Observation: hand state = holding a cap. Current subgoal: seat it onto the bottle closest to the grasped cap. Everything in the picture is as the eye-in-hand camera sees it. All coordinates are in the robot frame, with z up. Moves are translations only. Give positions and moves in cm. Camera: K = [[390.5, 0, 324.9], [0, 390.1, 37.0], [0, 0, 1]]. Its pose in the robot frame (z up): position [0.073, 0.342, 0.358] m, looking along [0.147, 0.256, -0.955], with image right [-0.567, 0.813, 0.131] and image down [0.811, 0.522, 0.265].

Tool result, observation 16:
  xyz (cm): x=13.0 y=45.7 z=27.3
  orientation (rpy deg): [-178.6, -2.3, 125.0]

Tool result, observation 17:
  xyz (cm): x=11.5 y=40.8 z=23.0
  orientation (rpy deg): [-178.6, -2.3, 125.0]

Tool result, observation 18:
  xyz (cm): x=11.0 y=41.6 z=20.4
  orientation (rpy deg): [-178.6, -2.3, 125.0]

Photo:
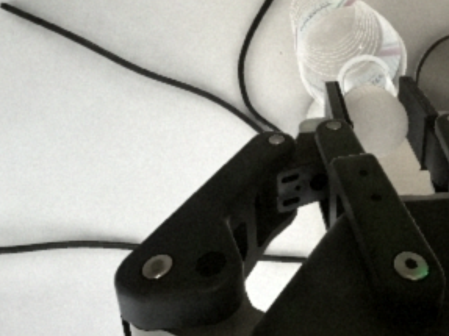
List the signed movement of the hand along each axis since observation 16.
x=-2.0 y=-4.1 z=-6.9
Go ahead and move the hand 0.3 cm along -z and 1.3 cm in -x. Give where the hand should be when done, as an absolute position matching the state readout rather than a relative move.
x=9.7 y=41.6 z=20.1
